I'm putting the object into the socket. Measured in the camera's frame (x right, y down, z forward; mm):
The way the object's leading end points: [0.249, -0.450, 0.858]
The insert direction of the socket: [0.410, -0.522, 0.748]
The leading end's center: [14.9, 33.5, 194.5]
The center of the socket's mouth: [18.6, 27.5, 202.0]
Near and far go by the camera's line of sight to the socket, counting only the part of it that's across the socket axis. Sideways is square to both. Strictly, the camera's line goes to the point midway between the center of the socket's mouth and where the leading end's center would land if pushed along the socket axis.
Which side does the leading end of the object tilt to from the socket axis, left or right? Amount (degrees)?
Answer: Left, 7°
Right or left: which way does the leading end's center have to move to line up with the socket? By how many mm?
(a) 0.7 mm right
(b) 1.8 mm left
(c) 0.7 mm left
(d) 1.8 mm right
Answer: c
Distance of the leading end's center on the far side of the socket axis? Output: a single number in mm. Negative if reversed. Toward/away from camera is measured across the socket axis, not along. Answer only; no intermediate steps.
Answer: 0.4
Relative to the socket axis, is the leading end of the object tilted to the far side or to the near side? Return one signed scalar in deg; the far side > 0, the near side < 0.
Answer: 10
